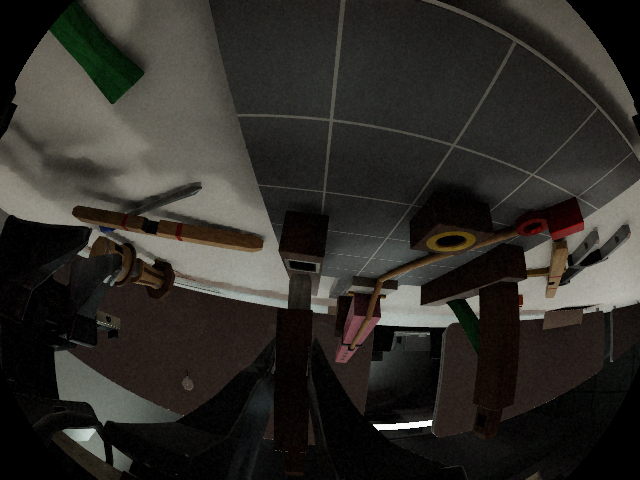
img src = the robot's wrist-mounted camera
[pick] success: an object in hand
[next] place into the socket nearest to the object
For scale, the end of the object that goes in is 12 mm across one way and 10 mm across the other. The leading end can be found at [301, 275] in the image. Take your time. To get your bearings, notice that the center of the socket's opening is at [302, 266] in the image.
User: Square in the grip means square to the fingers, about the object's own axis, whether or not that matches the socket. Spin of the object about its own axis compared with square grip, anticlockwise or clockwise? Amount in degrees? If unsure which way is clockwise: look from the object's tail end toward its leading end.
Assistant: 2° clockwise
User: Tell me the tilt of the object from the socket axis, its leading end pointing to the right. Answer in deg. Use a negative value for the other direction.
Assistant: -5
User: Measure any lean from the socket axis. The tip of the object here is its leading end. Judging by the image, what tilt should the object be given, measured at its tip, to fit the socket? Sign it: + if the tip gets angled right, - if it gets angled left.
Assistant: 5°
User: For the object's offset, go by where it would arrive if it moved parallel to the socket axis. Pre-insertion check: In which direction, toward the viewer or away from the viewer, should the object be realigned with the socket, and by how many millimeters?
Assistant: Toward the viewer, 4.7 mm
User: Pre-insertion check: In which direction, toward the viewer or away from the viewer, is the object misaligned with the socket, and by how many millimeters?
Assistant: Away from the viewer, 4.7 mm
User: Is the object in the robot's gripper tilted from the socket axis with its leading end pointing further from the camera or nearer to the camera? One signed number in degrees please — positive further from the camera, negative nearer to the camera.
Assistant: -3
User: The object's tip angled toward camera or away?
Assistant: toward
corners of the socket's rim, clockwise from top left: [288, 260], [315, 264], [314, 271], [291, 268]
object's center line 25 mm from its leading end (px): [298, 329]
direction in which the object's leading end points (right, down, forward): [0.04, -0.95, 0.32]
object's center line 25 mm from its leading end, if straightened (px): [293, 328]
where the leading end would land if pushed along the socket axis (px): [302, 269]
